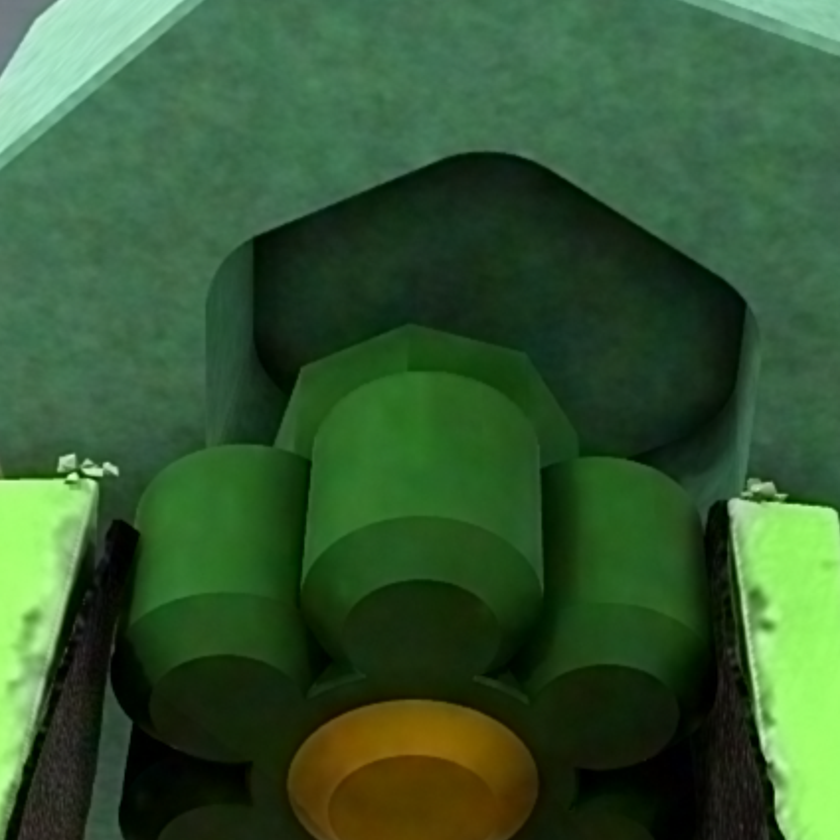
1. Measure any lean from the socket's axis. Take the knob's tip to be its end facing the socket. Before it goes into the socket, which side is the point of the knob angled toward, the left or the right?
It's angled toward the left.

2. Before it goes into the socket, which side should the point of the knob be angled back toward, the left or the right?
It should be angled back toward the right.

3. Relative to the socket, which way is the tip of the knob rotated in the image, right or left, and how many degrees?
Left, 5.6 degrees

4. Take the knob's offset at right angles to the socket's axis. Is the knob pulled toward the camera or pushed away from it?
pushed

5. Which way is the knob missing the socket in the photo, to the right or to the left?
It's missing it to the left.

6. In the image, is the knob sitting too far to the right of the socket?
No

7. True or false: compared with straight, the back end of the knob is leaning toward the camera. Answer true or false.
false
